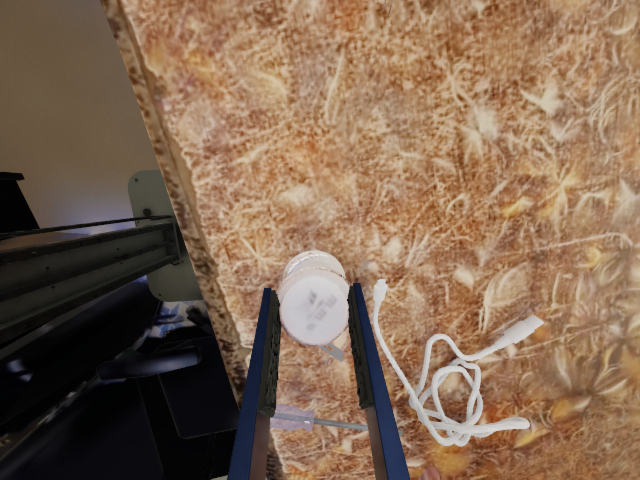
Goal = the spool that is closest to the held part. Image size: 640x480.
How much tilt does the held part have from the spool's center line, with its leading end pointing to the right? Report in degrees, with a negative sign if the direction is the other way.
1
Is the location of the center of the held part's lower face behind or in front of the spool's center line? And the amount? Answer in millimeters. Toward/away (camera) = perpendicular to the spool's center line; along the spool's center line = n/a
3 mm in front
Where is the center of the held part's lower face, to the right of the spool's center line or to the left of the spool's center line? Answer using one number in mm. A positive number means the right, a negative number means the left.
-1
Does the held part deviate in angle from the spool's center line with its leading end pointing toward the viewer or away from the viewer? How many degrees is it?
10° away
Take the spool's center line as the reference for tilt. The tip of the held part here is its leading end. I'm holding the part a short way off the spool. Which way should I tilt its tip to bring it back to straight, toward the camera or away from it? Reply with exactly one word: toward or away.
toward
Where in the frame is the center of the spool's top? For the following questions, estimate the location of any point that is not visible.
(315, 306)
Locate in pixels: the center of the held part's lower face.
(314, 306)
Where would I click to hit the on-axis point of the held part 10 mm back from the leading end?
(314, 312)
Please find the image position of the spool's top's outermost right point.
(356, 304)
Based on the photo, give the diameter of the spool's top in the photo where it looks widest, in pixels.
83
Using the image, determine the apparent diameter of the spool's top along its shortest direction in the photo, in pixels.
76
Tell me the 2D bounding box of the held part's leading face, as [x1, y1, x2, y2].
[282, 274, 346, 338]
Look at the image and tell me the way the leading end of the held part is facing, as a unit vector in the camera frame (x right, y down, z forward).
[-0.01, -0.02, 1.00]
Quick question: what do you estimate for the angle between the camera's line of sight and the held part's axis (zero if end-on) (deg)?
18
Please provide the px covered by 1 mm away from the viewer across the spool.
1.5
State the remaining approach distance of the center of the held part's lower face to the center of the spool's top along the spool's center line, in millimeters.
5 mm
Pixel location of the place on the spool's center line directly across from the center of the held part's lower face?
(315, 310)
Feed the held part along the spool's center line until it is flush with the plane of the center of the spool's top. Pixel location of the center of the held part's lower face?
(314, 302)
